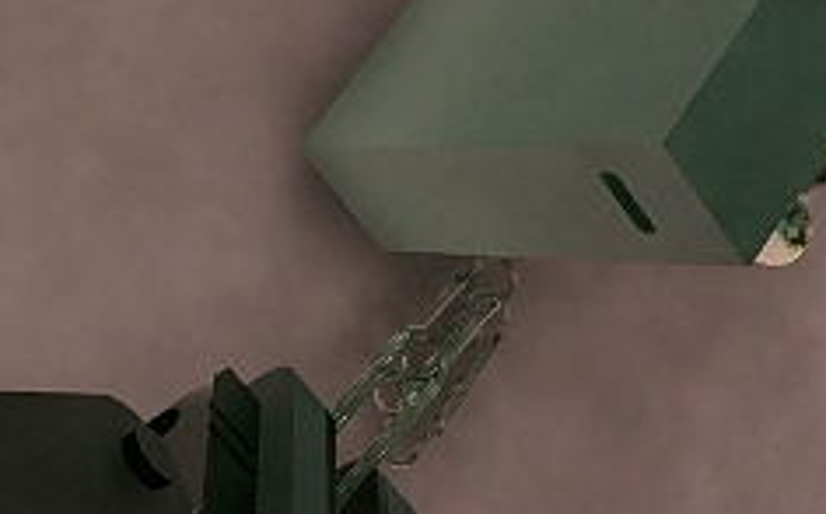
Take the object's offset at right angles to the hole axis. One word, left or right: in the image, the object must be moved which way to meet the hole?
right
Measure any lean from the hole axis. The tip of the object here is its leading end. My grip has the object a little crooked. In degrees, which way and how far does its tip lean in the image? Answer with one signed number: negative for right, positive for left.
-4°
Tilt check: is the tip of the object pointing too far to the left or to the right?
right
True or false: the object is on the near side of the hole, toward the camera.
True
